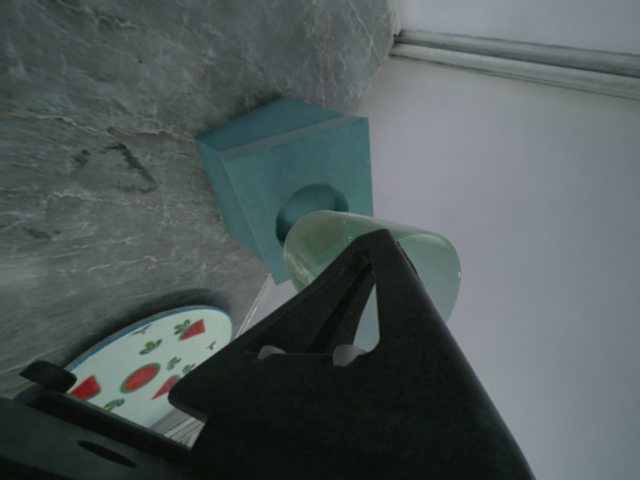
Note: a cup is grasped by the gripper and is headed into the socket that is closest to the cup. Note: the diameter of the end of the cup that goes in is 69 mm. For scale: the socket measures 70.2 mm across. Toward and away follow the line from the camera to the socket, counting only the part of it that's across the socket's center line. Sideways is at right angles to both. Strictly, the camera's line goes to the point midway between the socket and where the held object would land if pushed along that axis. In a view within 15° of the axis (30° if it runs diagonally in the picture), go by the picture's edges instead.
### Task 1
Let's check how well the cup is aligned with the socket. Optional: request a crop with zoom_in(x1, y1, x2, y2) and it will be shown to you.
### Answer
zoom_in(210, 120, 470, 380)
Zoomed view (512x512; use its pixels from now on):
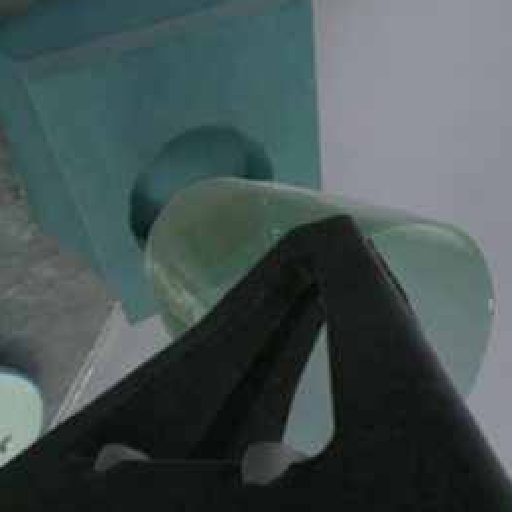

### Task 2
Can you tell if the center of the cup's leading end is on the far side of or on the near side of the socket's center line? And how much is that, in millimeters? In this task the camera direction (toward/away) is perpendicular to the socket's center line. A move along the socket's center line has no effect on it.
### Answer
far side, 4 mm

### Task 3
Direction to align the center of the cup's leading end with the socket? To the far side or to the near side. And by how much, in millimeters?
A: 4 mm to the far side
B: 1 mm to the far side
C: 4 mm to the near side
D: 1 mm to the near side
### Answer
C

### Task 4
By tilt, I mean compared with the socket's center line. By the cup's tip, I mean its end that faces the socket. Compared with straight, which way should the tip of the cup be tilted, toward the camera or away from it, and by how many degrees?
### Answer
Toward the camera, 7°

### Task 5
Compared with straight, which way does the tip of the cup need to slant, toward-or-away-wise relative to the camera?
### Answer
Toward the camera
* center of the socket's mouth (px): (206, 203)
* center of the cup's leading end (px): (214, 248)
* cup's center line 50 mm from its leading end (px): (280, 303)
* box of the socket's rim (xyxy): [129, 125, 273, 271]
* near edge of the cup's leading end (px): (167, 202)
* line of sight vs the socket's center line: 36°
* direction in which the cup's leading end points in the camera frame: [-0.42, -0.33, 0.84]
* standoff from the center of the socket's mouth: 22 mm
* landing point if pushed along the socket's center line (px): (193, 225)
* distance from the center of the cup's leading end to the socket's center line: 11 mm
